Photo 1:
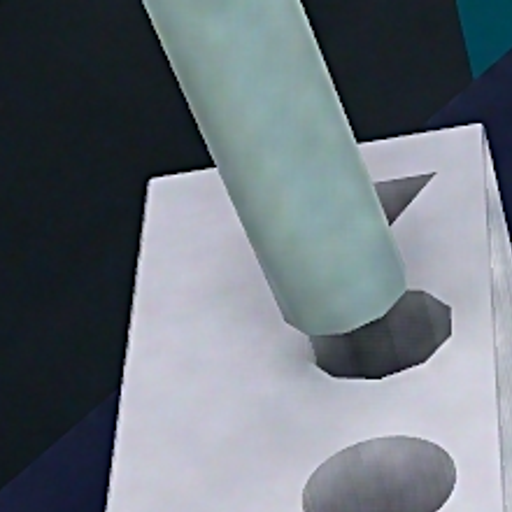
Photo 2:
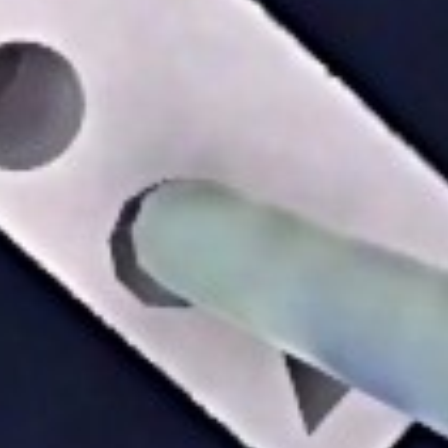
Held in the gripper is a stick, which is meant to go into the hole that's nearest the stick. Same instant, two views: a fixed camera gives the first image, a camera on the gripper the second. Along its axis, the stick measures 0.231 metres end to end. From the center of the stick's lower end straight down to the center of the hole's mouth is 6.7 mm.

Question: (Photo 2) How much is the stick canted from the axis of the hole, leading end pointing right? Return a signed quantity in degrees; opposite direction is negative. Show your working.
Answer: Leading end at (186, 233)
50 mm back along its center line: (353, 308)
If it were straight, that would be at (314, 348)
The difference has a component of 39.3 px right
At about 10.34 px/mm, that's 39.3 / 10.34 = 3.8 mm
Its rear end leans asin(3.8 / 50) = 4° that way, so its leading end points left
Final answer: -4

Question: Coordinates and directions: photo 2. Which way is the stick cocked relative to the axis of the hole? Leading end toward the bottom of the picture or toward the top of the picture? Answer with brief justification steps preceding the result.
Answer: Leading end at (186, 233)
50 mm back along its center line: (353, 308)
If it were straight, that would be at (314, 348)
The difference has a component of 37.5 px toward the top of the picture
At about 10.44 px/mm, that's 37.5 / 10.44 = 3.6 mm
Its rear end leans asin(3.6 / 50) = 4° that way, so its leading end points toward the bottom of the picture
Final answer: Down

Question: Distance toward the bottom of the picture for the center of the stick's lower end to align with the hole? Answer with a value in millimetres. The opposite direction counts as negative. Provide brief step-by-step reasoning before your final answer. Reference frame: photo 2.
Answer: Leading end at (186, 233), hole at (174, 244)
Gap along the axis ≈ 6.7 mm
Pushed straight in, it lands at (172, 220)
Its miss has a component of 23.5 px toward the top of the picture
Scale that way ≈ 8.65 px/mm
Offset = 23.5 / 8.65 = 2.7 mm
Final answer: 2.7
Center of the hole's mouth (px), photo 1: (379, 333)
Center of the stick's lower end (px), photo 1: (345, 294)
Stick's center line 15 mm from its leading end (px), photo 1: (293, 170)
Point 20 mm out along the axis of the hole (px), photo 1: (333, 167)
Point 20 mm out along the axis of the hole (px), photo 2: (218, 285)
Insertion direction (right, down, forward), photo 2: [-0.21, -0.16, 0.96]
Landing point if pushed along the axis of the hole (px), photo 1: (361, 348)

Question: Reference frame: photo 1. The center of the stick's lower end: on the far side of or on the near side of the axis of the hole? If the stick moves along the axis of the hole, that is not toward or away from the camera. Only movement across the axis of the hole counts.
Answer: Near side

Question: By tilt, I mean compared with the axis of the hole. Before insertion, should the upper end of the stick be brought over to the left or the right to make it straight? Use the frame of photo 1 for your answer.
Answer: right

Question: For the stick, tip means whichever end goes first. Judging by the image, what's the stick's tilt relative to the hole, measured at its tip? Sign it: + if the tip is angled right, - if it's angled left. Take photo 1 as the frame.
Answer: 6°
